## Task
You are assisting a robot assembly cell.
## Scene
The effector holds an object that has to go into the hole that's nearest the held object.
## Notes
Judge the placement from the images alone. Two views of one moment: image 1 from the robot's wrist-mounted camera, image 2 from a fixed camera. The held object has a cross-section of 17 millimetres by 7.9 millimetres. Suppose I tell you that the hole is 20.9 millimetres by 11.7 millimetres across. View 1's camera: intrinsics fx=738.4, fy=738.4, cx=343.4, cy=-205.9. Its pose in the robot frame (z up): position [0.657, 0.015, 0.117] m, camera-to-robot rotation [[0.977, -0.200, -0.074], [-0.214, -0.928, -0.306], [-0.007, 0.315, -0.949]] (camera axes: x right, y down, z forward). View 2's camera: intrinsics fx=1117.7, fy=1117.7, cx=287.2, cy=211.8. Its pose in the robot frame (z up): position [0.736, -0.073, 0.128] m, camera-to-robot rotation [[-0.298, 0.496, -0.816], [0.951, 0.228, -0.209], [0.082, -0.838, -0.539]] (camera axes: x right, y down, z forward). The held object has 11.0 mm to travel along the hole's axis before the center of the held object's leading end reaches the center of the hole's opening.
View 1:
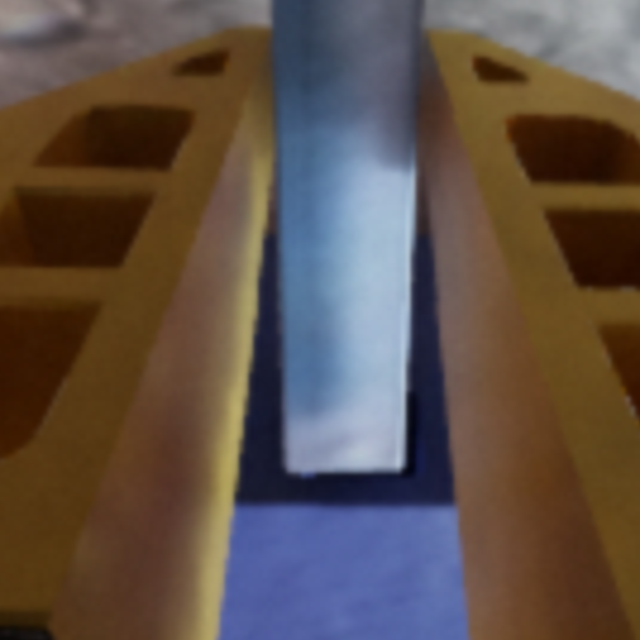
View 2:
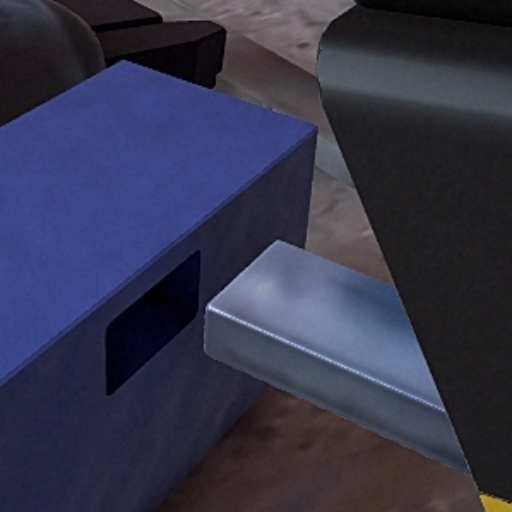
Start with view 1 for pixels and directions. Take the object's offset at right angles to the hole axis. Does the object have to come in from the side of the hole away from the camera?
No
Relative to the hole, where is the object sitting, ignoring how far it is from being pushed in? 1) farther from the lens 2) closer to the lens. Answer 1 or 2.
2
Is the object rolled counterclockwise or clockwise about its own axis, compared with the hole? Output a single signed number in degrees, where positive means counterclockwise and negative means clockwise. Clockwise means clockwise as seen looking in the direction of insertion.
1.4
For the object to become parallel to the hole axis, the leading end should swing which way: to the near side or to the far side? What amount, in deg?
0.4° to the far side
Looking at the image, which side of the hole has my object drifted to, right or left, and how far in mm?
Left, 2.1 mm
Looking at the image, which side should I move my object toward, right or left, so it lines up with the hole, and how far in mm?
Right, 2.1 mm
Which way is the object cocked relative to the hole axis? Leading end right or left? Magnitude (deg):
0.4° left
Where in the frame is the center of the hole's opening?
(357, 432)
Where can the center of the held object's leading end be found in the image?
(343, 442)
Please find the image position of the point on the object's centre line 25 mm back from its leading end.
(344, 317)
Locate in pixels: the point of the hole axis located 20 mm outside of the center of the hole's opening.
(357, 343)
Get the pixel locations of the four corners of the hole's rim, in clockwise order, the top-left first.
(295, 392), (418, 393), (425, 475), (289, 475)
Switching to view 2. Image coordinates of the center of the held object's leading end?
(239, 293)
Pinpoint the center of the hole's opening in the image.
(155, 320)
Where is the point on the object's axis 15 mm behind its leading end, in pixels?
(347, 340)
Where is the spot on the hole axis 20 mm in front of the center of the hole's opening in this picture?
(289, 380)
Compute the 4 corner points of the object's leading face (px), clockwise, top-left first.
(202, 304), (277, 235), (272, 284), (200, 355)
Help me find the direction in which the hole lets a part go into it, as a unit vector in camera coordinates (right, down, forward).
[-0.87, -0.33, 0.38]
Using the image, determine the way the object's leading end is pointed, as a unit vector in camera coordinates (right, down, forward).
[-0.86, -0.34, 0.38]
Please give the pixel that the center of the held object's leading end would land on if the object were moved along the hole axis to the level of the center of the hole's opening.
(166, 263)
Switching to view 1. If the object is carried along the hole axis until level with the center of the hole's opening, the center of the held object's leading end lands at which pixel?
(343, 491)
